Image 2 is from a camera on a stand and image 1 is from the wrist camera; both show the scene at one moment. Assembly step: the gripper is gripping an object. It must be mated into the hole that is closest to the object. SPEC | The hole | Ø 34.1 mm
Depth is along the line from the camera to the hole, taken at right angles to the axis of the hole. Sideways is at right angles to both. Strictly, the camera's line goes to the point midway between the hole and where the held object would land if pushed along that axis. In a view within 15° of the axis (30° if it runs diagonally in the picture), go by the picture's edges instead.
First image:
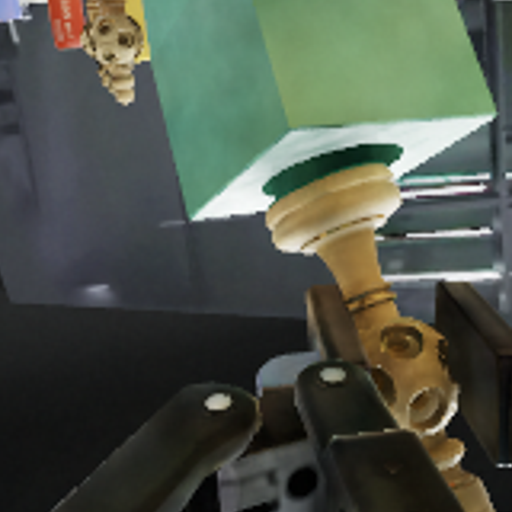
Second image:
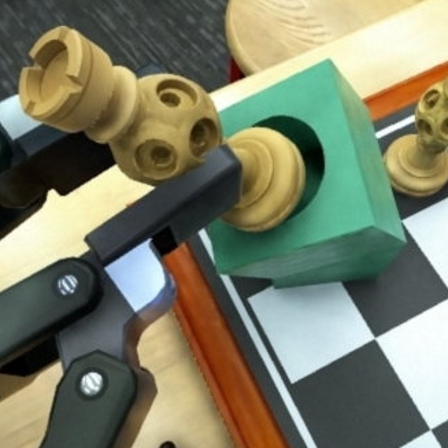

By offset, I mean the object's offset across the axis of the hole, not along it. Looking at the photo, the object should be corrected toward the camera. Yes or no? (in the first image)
No
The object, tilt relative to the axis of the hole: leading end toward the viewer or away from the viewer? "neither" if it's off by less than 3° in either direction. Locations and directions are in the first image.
neither
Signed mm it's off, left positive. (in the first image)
2.5 mm
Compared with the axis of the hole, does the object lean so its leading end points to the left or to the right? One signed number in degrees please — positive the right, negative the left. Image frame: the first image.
-4
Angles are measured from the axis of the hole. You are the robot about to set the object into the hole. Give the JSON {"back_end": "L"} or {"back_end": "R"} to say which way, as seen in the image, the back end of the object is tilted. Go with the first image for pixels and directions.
{"back_end": "R"}
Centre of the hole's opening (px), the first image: (332, 172)
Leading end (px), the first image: (325, 188)
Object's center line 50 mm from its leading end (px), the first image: (410, 407)
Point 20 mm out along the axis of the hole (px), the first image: (357, 254)
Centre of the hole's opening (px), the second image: (272, 169)
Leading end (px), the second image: (262, 183)
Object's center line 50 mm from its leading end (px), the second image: (147, 121)
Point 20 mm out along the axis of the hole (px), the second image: (240, 152)
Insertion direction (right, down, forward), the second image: [0.49, 0.12, 0.86]
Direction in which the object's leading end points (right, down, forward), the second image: [0.53, 0.18, 0.83]
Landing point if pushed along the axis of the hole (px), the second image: (268, 186)
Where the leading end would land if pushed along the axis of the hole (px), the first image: (320, 170)
